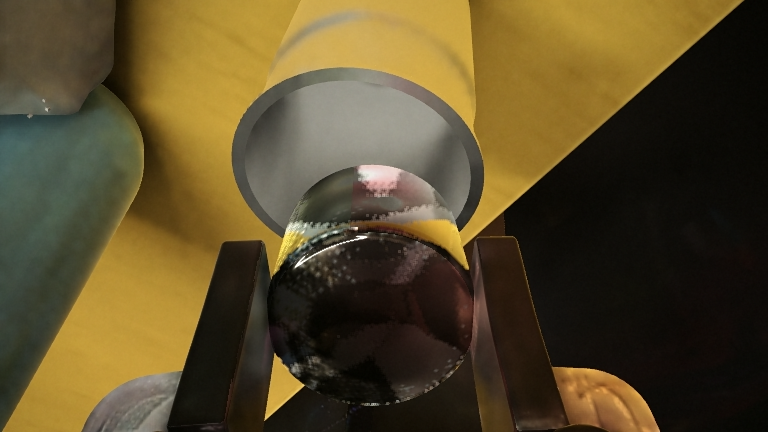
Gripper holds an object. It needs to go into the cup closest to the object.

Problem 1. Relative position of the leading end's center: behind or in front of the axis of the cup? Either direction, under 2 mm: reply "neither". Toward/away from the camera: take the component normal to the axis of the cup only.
Behind
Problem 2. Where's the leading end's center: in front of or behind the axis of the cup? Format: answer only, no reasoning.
Behind
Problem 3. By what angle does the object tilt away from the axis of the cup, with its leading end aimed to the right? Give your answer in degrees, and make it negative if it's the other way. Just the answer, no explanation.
-2.7
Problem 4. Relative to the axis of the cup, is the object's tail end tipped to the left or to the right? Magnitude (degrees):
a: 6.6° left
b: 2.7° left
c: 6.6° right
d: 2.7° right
d
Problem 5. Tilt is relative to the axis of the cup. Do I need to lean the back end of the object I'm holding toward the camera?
No.
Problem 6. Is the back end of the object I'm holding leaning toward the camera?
Yes.
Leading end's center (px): (372, 245)
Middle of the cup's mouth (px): (357, 178)
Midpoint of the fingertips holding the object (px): (371, 277)
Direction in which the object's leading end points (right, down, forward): [-0.01, -0.40, 0.92]
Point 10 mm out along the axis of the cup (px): (351, 207)
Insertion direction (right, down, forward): [0.09, -0.69, 0.72]
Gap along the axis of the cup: 16 mm
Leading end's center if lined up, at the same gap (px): (348, 225)
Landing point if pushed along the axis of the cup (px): (378, 197)
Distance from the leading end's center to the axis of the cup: 7 mm
